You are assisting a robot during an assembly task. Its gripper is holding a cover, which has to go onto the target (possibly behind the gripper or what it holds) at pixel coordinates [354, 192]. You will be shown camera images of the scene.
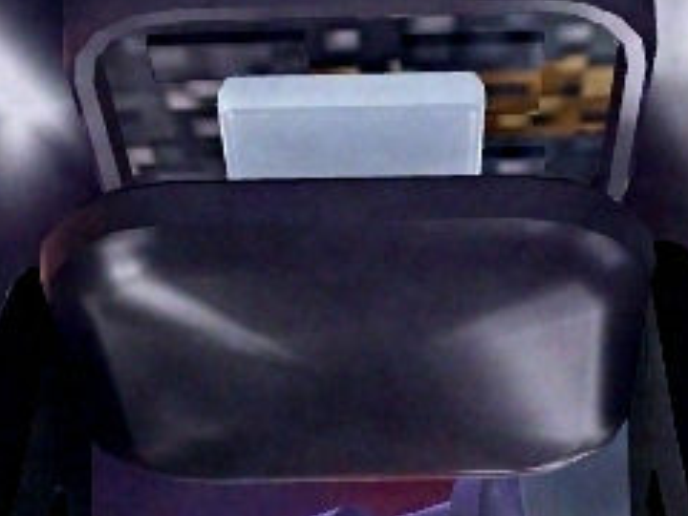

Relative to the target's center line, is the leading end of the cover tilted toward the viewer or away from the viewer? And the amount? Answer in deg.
6° away
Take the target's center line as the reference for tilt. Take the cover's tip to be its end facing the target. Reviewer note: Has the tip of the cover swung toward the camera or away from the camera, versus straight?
The tip has swung 6° away from the camera.
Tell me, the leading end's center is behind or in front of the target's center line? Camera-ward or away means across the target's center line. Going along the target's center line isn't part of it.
in front
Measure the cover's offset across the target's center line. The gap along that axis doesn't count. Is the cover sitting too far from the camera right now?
No
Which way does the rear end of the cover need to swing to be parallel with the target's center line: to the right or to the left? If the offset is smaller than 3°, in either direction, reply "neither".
neither
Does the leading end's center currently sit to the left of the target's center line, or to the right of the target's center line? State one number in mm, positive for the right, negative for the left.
-0.3
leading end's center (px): [351, 325]
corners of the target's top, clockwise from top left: [213, 109], [489, 103], [476, 264], [237, 270]
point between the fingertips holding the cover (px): [351, 279]
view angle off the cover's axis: 57°
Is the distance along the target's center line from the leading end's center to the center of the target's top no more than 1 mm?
no
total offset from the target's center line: 2.3 mm
